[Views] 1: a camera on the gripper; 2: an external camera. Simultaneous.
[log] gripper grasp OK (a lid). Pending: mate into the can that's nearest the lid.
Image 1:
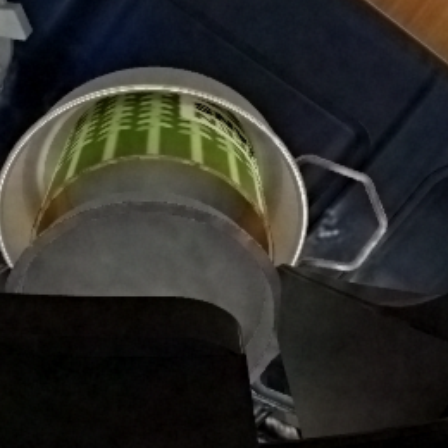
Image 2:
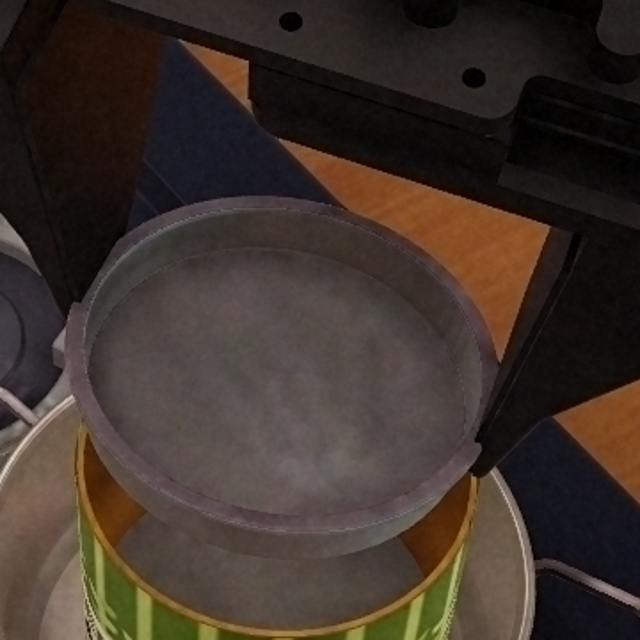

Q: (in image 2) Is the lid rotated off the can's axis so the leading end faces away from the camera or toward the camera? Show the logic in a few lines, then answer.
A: Leading end at (274,396)
10 mm back along its center line: (283,353)
If it were straight, that would be at (278,354)
The difference has a component of 2.3 px away from the camera
At about 5.37 px/mm, that's 2.3 / 5.37 = 0.4 mm
Its tail end leans asin(0.4 / 10) = 2° that way, so its leading end points toward the camera
=> Toward
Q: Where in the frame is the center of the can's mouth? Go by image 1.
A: (151,262)
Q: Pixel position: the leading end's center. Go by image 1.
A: (143,299)
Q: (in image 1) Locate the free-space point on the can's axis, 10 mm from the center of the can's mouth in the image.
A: (149,285)
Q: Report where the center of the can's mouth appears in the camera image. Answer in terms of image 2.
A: (276,459)
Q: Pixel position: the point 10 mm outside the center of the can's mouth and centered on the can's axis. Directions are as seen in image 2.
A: (280,420)
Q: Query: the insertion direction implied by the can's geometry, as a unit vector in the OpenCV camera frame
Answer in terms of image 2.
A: [-0.01, 0.68, 0.73]
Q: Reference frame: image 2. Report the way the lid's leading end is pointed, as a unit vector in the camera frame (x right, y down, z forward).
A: [-0.08, 0.70, 0.71]
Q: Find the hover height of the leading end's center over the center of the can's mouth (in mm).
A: 15.8
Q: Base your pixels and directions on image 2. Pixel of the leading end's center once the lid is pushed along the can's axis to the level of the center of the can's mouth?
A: (269,457)
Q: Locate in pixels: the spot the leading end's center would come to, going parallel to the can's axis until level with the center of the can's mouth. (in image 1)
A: (146,263)
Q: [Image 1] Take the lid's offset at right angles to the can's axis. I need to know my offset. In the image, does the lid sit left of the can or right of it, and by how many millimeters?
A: Left of it, 1.2 mm
